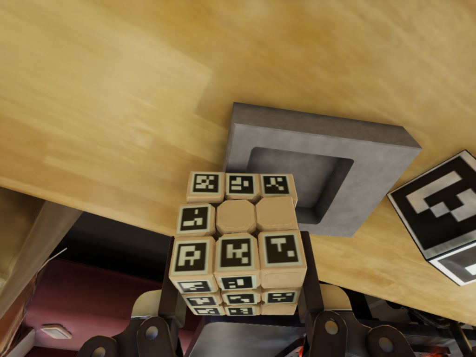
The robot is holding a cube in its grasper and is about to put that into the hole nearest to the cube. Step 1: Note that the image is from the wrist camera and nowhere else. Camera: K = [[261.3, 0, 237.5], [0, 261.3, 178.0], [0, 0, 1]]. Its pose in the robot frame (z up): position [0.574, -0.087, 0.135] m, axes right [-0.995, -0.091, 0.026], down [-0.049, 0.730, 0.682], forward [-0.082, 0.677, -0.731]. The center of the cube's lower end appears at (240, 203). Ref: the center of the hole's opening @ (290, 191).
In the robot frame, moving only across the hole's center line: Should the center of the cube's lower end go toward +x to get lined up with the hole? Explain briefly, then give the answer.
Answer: Move to the right ≈ 31.4 mm, along [-0.97, -0.25, 0.00]
Move further from the camera ≈ 0.3 mm, along [-0.25, 0.97, 0.00]
x: 31.4 × -0.97 + 0.3 × -0.25 = -30.5 mm
So: no
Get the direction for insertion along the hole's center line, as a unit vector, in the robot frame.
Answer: [0.00, 0.00, -1.00]
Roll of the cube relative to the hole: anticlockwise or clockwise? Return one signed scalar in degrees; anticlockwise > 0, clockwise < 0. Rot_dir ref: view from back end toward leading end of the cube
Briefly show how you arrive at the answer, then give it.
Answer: Across its leading end, its midline runs from (193, 202) to (286, 204)
Matched to the hole, that would run from (193, 198) to (284, 207)
So it's rolled about 7° anticlockwise
So: 7
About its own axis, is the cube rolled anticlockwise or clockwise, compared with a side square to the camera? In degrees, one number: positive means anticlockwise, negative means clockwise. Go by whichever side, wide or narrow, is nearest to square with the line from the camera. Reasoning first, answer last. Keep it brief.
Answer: Across its leading end, its midline runs from (193, 202) to (286, 204)
Square to the camera, that would run from (193, 204) to (286, 201)
So it's rolled about 5° clockwise
So: -5
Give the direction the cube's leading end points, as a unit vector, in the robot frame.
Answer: [0.00, -0.07, -1.00]
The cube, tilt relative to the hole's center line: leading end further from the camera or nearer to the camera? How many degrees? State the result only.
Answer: nearer, 4°
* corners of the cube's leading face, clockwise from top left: (189, 169), (295, 172), (278, 228), (196, 227)
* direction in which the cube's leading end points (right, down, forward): [-0.02, -0.73, 0.69]
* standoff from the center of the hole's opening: 4.6 mm
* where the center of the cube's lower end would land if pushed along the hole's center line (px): (240, 197)
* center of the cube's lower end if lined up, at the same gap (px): (291, 196)
